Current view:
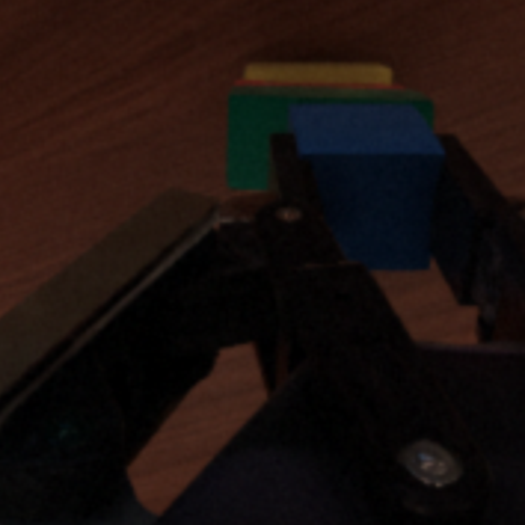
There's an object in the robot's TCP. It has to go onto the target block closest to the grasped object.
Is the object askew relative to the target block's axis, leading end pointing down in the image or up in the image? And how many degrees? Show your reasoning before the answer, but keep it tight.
Leading end at (346, 157)
20 mm back along its center line: (361, 195)
If it were straight, that would be at (355, 175)
The difference has a component of 20.6 px down in the image
At about 4.37 px/mm, that's 20.6 / 4.37 = 4.7 mm
Its back end leans asin(4.7 / 20) = 14° that way, so its leading end points up in the image
Final answer: 14° up
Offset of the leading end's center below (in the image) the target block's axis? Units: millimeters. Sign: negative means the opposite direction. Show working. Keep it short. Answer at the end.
Leading end at (346, 157), target block at (327, 146)
Gap along the axis ≈ 31.7 mm
Pushed straight on, it lands at (335, 135)
Its miss has a component of 10.3 px up in the image
Scale that way ≈ 3.37 px/mm
Offset = 10.3 / 3.37 = 3.1 mm
Final answer: -3.1
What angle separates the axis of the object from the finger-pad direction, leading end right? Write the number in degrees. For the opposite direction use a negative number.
0
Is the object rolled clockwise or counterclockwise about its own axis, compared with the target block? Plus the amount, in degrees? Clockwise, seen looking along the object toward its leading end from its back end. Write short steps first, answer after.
Across its leading end, its midline runs from (285, 157) to (407, 157)
Matched to the target block, that would run from (285, 156) to (407, 158)
So it's rolled about 0°
Final answer: 0°
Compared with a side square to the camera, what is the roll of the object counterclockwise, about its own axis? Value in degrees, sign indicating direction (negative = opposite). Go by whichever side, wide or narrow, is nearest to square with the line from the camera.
-23
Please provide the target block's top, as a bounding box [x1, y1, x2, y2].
[225, 94, 436, 198]
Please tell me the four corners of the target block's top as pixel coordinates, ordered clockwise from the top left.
(227, 94), (436, 99), (429, 198), (225, 190)
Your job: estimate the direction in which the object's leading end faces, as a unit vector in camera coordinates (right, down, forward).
[0.05, -0.40, 0.91]
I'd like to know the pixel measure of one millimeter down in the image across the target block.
3.4
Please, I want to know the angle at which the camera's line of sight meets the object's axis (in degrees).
27
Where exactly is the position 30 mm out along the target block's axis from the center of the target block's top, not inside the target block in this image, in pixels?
(337, 167)
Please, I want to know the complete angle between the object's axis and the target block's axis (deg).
14
